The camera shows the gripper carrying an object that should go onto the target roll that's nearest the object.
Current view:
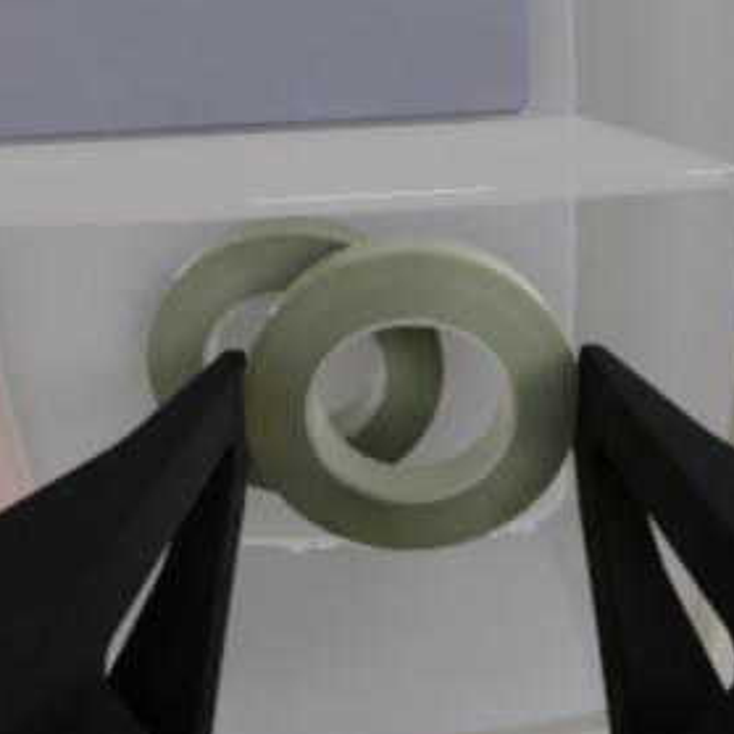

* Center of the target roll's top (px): (293, 376)
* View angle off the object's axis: 24°
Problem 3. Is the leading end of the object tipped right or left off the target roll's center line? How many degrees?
Right, 4°
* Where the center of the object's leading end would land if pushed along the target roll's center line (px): (407, 370)
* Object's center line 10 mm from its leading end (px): (411, 415)
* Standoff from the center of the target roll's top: 6.8 mm
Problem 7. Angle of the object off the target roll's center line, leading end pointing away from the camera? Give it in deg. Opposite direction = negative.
4
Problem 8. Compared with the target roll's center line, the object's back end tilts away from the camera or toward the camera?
Toward
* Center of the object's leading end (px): (410, 388)
